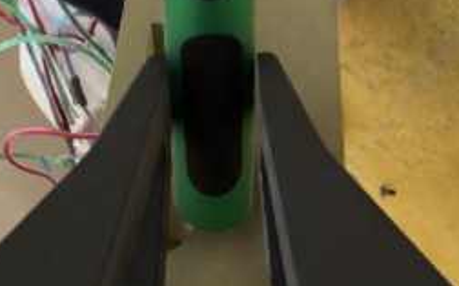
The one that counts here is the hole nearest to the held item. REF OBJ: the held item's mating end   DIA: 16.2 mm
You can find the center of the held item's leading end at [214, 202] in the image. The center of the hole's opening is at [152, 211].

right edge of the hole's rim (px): [197, 207]
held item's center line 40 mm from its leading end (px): [210, 52]
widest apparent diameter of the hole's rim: 90 px
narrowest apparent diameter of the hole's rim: 81 px
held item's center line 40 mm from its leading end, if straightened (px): [211, 87]
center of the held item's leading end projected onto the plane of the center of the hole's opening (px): [214, 209]

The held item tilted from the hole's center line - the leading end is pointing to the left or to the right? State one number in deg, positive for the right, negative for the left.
-1.0

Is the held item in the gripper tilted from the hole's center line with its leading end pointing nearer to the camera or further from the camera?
nearer

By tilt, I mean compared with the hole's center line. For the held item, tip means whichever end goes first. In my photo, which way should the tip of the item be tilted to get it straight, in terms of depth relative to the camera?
Away from the camera
